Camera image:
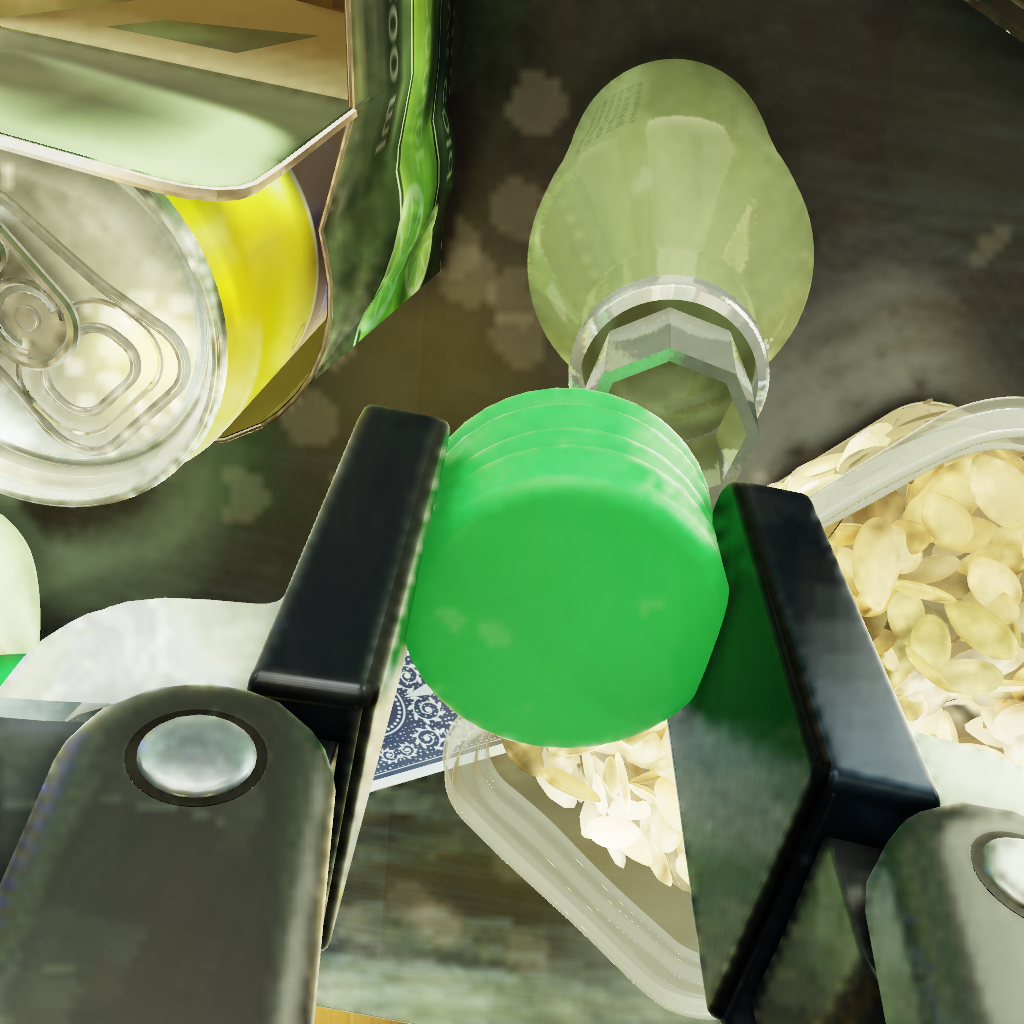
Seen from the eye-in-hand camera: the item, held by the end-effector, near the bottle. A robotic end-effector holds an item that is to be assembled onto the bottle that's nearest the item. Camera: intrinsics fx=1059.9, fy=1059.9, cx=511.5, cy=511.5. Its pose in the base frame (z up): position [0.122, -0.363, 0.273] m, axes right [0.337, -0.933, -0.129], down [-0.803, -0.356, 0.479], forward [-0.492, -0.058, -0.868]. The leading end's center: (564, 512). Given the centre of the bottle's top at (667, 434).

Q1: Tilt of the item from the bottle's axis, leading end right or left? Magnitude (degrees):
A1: left, 4.8°
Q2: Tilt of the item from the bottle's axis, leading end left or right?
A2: left
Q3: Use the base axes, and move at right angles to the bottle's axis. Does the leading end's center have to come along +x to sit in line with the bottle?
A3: no
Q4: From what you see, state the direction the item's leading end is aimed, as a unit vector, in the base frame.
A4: [-0.02, 0.08, -1.00]
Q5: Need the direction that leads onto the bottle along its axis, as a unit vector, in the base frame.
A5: [0.00, 0.00, -1.00]
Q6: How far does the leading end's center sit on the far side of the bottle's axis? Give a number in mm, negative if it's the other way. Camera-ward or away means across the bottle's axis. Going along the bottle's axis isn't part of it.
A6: -4
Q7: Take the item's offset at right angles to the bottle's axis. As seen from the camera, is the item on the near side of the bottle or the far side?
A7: near
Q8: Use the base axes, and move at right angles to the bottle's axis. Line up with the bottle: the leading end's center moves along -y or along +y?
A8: -y
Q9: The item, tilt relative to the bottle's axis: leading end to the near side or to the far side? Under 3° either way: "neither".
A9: neither
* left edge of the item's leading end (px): (424, 506)
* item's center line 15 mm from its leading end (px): (563, 605)
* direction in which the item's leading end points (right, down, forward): [0.05, -0.49, 0.87]
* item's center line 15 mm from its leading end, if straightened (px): (547, 604)
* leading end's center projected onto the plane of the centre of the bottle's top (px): (585, 394)
